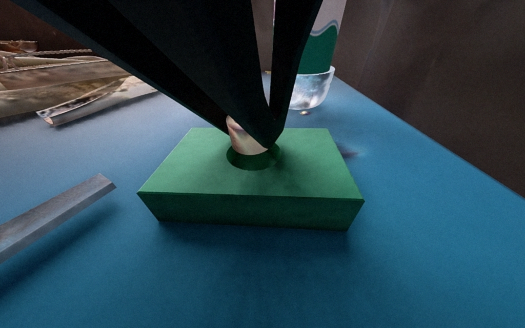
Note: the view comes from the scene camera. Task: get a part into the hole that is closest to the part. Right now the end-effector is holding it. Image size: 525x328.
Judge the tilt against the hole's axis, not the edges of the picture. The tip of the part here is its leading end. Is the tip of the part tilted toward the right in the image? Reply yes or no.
yes

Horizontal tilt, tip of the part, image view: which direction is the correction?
Left

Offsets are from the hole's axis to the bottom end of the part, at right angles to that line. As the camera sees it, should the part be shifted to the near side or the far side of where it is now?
the near side

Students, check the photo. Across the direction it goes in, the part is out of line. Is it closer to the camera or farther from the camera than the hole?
Farther

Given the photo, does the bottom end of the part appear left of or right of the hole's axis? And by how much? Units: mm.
1 mm left

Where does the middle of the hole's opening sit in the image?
(254,152)

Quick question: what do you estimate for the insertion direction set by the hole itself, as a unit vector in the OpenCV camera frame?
[0.03, 0.77, 0.64]

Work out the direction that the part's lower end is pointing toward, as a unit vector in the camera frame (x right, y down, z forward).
[0.08, 0.72, 0.69]

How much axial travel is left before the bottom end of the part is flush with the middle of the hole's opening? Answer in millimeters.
1 mm

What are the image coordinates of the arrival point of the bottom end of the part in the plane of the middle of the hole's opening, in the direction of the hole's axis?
(252,143)

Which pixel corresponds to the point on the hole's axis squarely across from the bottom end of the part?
(254,150)
